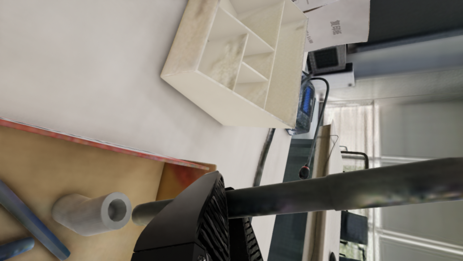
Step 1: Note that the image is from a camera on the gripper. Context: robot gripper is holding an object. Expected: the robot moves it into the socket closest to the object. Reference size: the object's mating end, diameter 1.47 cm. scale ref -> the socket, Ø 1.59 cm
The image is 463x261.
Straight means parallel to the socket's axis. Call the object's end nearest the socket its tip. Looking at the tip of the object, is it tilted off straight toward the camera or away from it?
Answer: Away

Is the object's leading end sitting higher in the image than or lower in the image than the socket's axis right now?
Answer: Lower

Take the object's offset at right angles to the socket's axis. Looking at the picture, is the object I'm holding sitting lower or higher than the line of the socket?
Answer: lower

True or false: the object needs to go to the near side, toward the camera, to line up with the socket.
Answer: False

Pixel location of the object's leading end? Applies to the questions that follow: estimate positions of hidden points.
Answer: [138, 214]

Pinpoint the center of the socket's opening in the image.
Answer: [117, 210]

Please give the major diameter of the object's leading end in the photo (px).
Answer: 21 px

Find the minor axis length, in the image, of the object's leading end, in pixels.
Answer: 16 px

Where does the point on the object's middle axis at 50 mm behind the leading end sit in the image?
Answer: [200, 207]

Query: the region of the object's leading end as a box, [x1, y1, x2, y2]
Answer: [130, 204, 146, 225]

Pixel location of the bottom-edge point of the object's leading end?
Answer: [139, 225]

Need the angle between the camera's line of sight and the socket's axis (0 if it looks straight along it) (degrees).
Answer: 41°

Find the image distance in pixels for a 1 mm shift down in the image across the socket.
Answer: 1.4

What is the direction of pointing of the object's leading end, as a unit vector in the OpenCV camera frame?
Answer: [-0.89, 0.24, 0.39]

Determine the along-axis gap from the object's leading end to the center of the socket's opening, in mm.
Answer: 19.6 mm

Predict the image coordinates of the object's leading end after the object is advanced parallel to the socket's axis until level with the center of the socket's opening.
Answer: [116, 220]
